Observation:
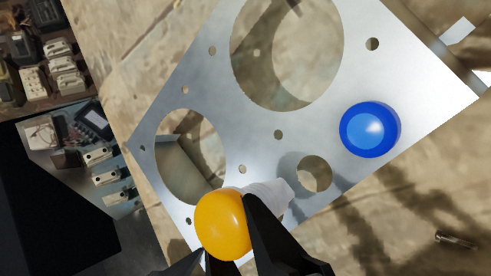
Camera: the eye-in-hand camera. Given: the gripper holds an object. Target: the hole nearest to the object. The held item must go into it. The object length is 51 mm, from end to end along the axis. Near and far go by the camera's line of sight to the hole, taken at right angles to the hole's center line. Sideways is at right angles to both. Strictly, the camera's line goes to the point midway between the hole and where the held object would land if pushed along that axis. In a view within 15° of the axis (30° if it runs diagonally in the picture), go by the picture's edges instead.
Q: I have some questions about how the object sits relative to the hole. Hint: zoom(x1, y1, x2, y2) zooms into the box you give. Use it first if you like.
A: zoom(210, 116, 370, 276)
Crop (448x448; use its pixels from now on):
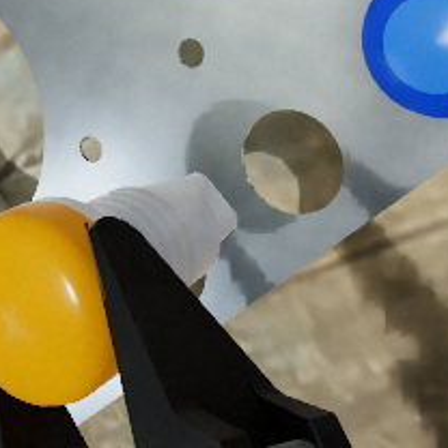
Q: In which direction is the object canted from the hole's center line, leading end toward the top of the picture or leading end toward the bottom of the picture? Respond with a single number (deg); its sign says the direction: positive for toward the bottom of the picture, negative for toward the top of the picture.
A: 1.2
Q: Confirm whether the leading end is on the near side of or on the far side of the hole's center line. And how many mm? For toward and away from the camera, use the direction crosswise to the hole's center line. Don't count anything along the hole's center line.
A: far side, 5.0 mm
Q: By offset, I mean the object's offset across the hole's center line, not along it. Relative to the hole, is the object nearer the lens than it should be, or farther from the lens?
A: Farther
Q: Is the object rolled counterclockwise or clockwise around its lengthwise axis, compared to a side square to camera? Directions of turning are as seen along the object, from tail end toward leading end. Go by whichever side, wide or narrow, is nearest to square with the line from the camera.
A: counterclockwise
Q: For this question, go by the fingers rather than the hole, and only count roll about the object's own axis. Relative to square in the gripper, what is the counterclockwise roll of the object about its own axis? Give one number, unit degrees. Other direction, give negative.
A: -1.4
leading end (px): [199, 215]
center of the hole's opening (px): [291, 162]
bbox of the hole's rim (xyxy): [242, 109, 343, 214]
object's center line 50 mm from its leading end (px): [13, 318]
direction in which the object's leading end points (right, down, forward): [0.58, -0.14, 0.80]
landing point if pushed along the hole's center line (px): [271, 172]
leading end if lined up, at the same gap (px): [221, 204]
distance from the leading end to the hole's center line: 5.0 mm
